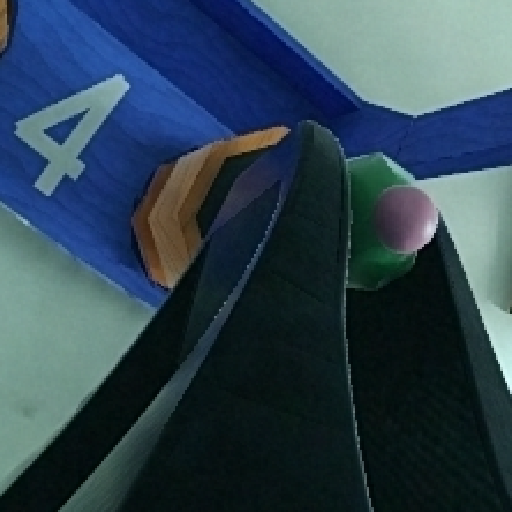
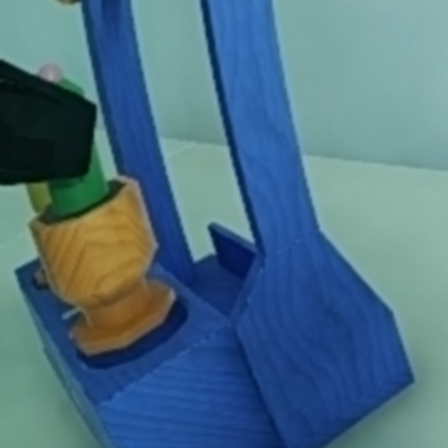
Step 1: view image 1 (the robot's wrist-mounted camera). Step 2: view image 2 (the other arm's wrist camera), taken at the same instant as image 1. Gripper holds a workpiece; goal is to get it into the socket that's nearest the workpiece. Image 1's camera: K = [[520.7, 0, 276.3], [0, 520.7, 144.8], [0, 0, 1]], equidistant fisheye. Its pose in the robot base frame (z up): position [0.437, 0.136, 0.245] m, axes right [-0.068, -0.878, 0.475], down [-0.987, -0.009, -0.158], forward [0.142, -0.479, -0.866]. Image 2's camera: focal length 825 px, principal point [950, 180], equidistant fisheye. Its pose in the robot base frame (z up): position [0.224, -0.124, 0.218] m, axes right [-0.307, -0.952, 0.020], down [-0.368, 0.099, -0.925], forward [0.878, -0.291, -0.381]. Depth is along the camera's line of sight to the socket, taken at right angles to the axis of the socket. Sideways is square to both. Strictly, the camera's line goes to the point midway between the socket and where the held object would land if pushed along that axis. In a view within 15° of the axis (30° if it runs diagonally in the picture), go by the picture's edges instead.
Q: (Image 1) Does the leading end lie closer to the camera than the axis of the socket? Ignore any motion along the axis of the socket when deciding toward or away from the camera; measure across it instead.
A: yes
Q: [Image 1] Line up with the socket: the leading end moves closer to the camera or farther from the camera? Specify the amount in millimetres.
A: farther, 2.9 mm
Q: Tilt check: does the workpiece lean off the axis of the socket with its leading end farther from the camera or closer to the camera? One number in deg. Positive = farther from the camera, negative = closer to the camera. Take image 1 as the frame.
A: 0
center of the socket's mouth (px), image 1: [211, 229]
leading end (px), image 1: [206, 228]
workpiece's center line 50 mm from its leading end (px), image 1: [295, 224]
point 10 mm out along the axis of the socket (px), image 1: [225, 228]
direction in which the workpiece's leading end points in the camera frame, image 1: [-0.47, 0.16, 0.87]
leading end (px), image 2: [124, 320]
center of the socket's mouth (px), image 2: [132, 329]
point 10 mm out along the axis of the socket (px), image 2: [122, 302]
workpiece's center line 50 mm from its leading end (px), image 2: [74, 177]
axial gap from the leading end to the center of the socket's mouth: 3.2 mm
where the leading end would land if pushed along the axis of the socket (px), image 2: [127, 329]
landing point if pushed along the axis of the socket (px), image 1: [202, 228]
